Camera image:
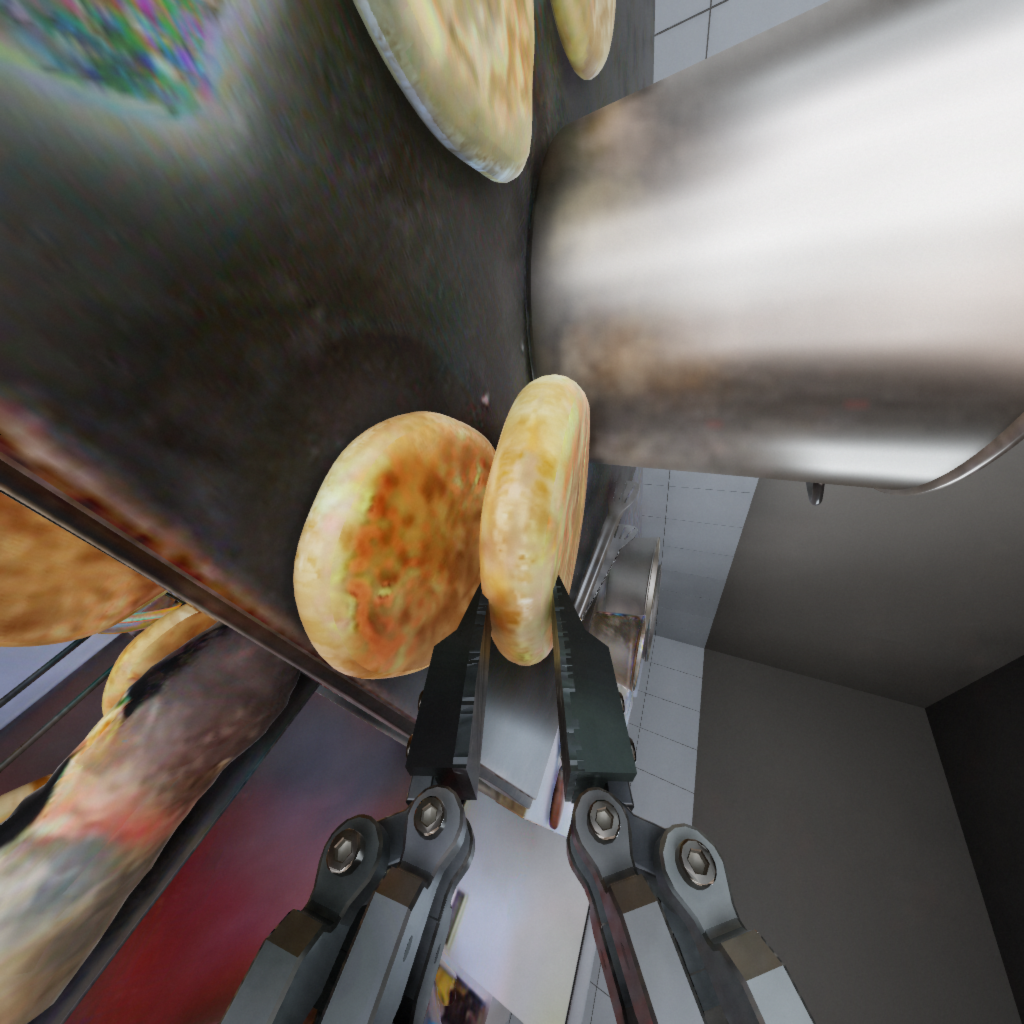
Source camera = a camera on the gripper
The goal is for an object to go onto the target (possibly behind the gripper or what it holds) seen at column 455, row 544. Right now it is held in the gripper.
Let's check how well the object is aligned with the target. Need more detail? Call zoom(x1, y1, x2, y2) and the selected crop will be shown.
zoom(170, 390, 610, 830)
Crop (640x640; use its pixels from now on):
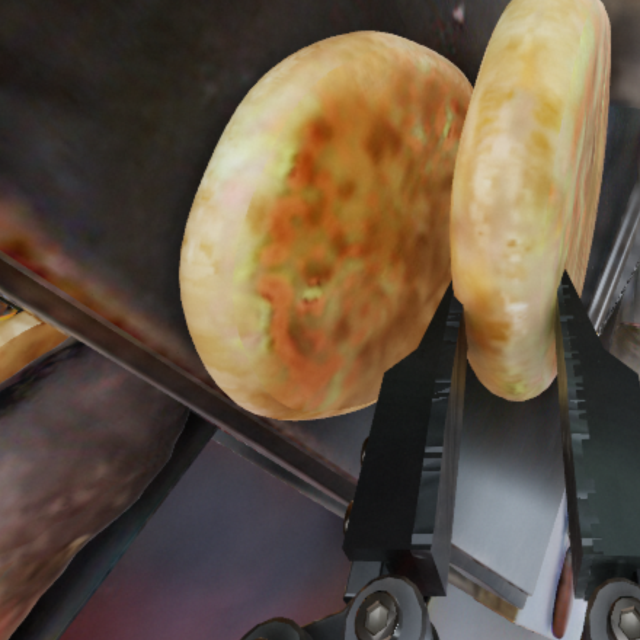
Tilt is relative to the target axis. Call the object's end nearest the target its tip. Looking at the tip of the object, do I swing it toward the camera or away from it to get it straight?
Away
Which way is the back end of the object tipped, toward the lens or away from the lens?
Away from the lens
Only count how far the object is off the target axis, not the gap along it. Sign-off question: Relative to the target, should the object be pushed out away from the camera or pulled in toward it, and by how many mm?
In toward the camera, 11.4 mm
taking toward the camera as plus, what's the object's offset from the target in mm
-11.4 mm
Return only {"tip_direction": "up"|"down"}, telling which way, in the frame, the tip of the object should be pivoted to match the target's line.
{"tip_direction": "up"}
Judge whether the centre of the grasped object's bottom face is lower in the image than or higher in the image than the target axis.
higher
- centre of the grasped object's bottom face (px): x=511, y=179
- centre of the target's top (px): x=415, y=224
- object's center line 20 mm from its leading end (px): x=575, y=187
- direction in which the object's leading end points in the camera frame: [-0.96, -0.12, 0.27]
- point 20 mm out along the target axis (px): x=470, y=235
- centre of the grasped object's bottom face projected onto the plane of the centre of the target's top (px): x=445, y=170
